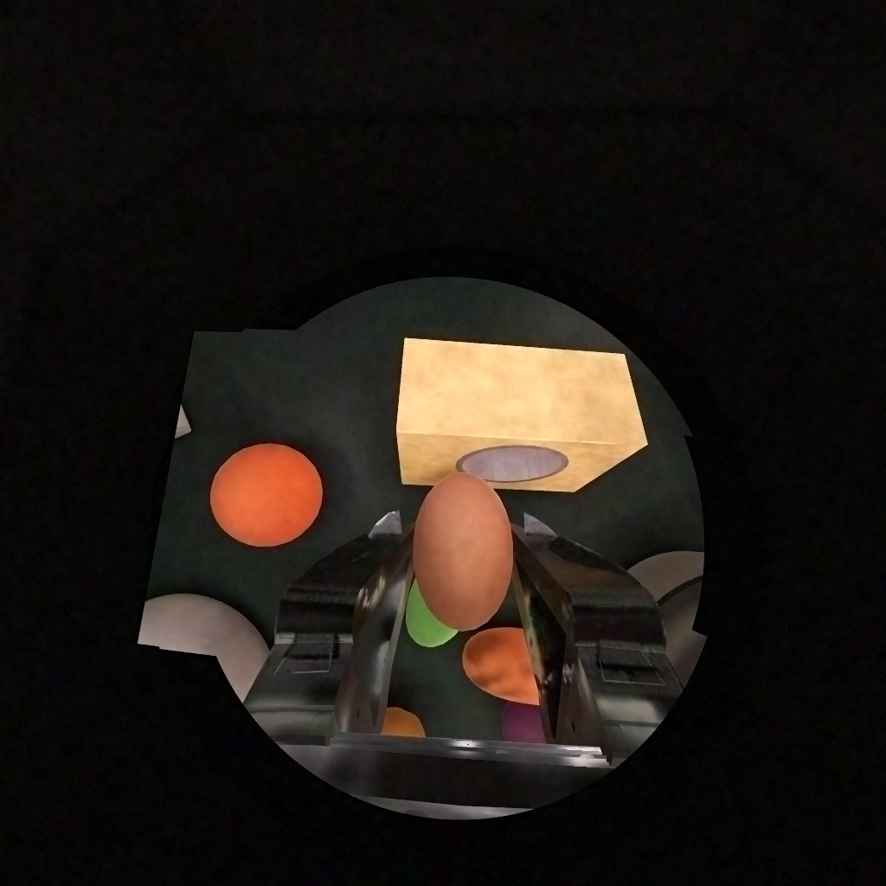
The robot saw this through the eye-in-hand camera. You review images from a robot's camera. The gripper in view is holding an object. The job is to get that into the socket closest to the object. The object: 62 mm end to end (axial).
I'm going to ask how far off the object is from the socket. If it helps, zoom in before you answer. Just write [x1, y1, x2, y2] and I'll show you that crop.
[320, 430, 610, 720]
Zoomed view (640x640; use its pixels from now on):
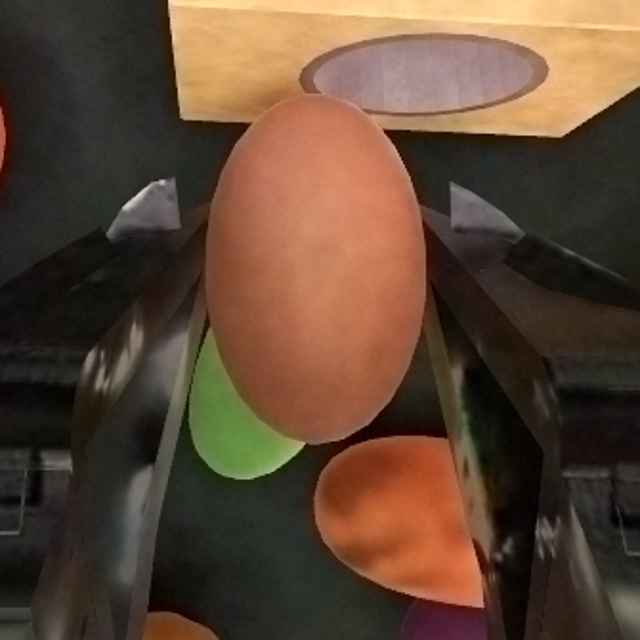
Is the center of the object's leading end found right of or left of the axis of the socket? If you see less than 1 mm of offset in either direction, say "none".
left
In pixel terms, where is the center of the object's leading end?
[315, 99]
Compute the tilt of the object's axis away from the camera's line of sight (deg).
64.3
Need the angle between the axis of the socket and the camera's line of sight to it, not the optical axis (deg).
69.4
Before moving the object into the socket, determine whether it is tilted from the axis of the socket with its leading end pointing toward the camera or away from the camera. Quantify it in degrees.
6.3° away
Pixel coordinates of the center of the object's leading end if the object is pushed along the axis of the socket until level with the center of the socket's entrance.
[315, 81]
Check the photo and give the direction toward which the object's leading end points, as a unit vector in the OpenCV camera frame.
[0.03, -0.86, 0.52]
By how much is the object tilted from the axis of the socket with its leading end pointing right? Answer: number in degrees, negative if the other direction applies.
-0.6
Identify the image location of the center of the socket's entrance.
[420, 80]
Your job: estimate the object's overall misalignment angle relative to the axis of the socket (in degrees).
6.3
